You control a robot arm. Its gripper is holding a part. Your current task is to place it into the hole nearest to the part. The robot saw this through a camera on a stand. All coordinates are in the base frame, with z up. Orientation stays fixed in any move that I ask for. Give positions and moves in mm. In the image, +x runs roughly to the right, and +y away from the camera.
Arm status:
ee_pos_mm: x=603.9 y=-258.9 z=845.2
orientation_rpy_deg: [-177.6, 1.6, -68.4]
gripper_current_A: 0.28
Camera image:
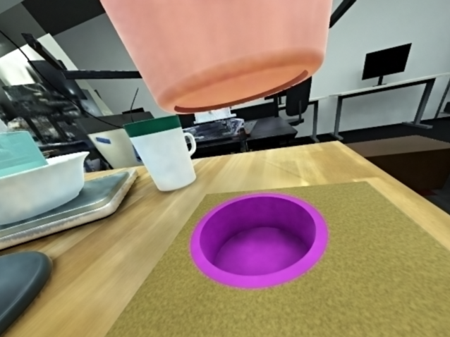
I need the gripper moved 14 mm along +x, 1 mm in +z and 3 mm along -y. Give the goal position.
x=617.9 y=-261.9 z=846.2
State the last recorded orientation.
[-177.6, 1.6, -68.4]
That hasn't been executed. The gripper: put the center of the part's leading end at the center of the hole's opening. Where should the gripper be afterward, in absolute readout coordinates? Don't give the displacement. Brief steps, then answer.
Now at x=603.9 y=-258.9 z=845.2
Move by x=-2.8 y=4.9 z=-55.5
x: 603.9 - 2.8 = 601.1
y: -258.9 + 4.9 = -254.0
z: 845.2 - 55.5 = 789.7
So: x=601.1 y=-254.0 z=789.7
